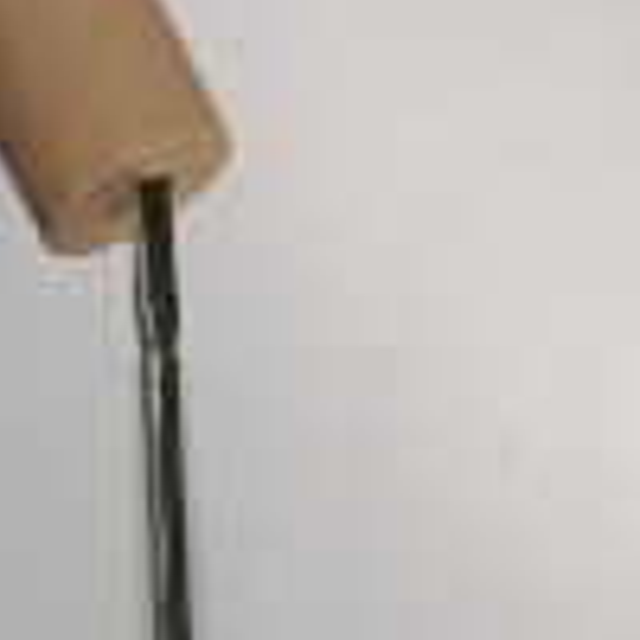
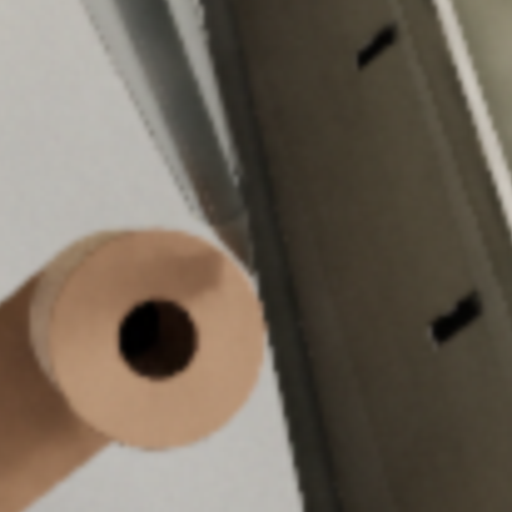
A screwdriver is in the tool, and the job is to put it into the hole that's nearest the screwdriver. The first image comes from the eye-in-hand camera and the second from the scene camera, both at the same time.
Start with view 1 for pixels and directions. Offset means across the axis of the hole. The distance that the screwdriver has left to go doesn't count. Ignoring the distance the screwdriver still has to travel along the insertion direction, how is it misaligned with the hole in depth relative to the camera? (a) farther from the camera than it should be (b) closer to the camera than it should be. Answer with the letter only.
b

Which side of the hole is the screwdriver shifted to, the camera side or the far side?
The camera side, 8.6 mm.

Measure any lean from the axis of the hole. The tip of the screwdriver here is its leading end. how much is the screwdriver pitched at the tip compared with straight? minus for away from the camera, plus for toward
-6°

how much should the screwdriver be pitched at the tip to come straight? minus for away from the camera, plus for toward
+6°

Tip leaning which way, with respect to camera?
Away from the camera.

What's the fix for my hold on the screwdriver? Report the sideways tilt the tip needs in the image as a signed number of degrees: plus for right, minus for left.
-24°

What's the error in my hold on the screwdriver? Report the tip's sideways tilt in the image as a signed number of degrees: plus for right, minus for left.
24°

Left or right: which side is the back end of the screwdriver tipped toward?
Left
